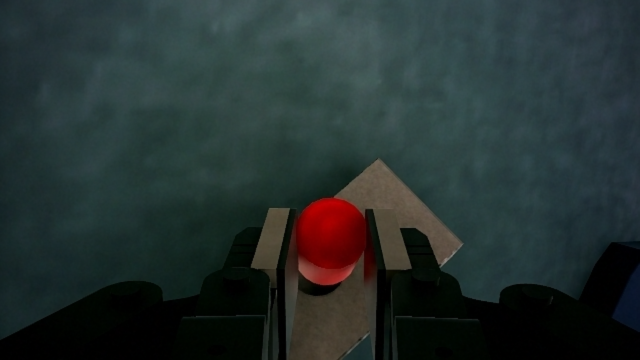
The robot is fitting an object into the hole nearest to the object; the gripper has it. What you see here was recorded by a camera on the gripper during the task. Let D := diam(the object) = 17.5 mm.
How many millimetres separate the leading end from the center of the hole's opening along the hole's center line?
Can't tell exactly when looking along the axis: roughly 16 to 37 mm. A look from the side would settle it.
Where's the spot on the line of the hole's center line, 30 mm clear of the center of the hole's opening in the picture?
(315, 246)
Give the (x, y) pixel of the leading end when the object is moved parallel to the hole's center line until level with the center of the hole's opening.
(325, 269)
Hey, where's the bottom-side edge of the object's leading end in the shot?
(325, 286)
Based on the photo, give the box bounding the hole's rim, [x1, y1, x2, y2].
[288, 239, 345, 295]
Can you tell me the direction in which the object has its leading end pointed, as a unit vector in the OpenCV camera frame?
[-0.05, 0.30, 0.95]
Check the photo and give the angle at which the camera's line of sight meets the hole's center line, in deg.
11 degrees
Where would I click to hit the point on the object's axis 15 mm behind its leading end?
(328, 243)
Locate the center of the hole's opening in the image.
(317, 267)
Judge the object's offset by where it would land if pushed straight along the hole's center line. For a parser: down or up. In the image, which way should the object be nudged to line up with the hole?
up
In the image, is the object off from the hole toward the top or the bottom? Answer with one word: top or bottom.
bottom
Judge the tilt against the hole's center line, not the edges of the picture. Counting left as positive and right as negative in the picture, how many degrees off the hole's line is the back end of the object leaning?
-4°
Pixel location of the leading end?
(325, 254)
